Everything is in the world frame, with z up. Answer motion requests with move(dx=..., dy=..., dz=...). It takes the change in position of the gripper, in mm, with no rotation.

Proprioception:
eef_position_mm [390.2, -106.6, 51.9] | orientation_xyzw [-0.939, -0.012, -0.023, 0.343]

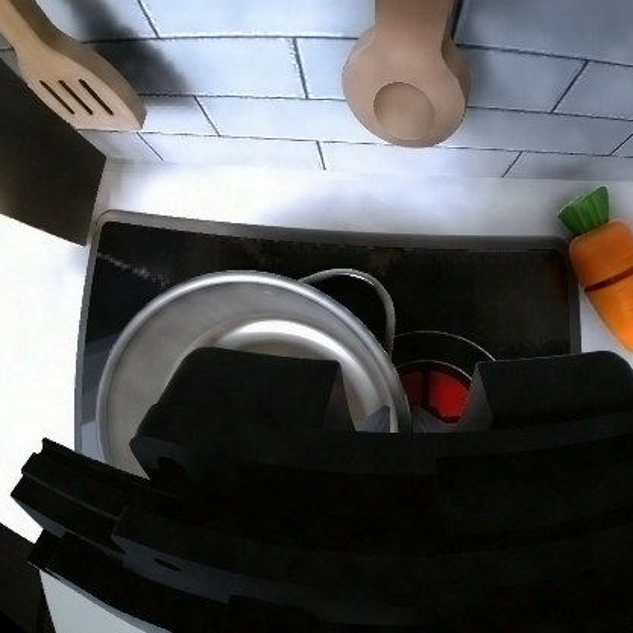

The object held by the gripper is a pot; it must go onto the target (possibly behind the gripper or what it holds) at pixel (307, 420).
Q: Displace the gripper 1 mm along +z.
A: move(dx=0.0, dy=0.0, dz=1.0)
